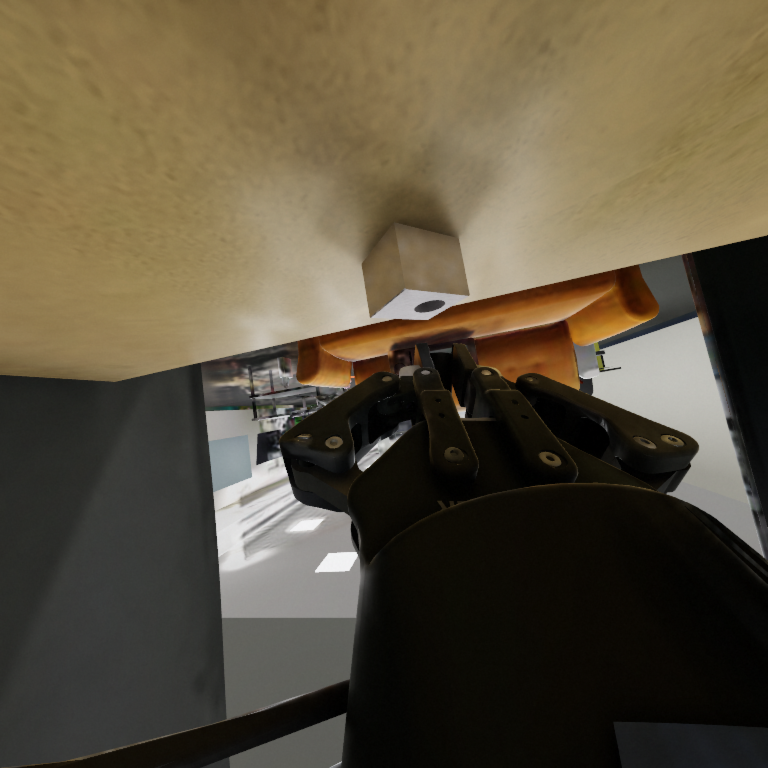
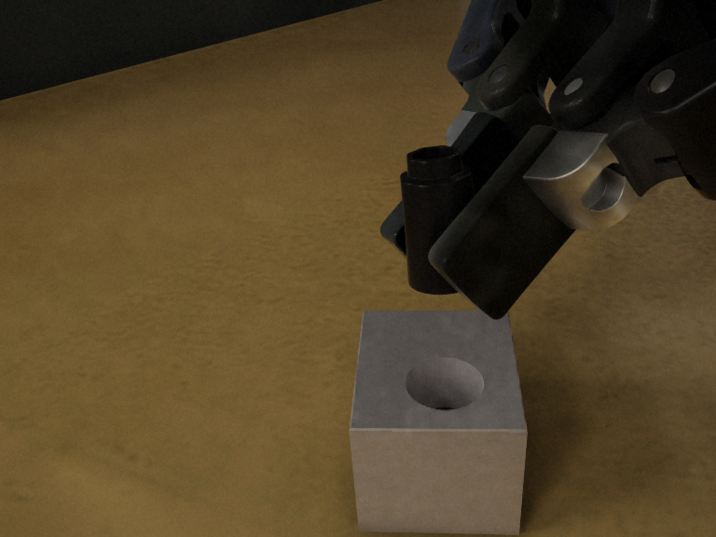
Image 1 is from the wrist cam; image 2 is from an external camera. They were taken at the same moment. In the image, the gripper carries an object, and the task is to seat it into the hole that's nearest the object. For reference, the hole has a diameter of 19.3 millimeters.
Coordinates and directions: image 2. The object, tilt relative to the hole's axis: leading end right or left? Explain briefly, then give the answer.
Leading end at (445, 278)
20 mm back along its center line: (437, 194)
If it were straight, that would be at (445, 199)
The difference has a component of 8.3 px left
At about 4.74 px/mm, that's 8.3 / 4.74 = 1.8 mm
Its back end leans asin(1.8 / 20) = 5° that way, so its leading end points right
Final answer: Right
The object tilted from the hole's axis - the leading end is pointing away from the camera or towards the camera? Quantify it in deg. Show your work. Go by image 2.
Leading end at (445, 278)
20 mm back along its center line: (437, 194)
If it were straight, that would be at (445, 199)
The difference has a component of 6.7 px away from the camera
At about 2.2 px/mm, that's 6.7 / 2.2 = 3.0 mm
Its back end leans asin(3.0 / 20) = 9° that way, so its leading end points towards the camera
Final answer: 9° towards
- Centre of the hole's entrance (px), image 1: (429, 306)
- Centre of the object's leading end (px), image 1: (438, 355)
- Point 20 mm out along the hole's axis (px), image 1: (435, 337)
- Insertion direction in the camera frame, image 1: [-0.15, -0.98, 0.10]
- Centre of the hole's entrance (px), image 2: (444, 382)
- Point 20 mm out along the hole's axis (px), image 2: (444, 317)
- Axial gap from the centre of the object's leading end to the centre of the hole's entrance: 31.2 mm
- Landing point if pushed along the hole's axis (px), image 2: (445, 383)
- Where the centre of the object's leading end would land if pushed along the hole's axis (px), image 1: (430, 306)
